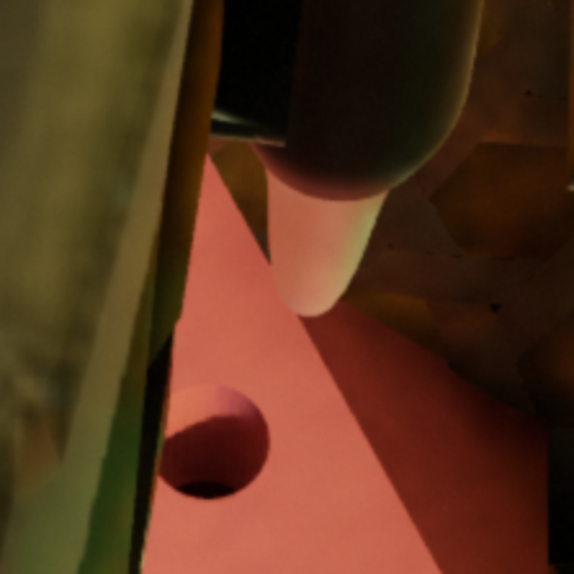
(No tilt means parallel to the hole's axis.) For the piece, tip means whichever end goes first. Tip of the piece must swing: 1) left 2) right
2
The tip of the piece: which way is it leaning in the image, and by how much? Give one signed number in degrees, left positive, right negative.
2°
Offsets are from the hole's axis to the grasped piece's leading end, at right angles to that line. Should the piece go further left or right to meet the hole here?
left
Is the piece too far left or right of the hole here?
right
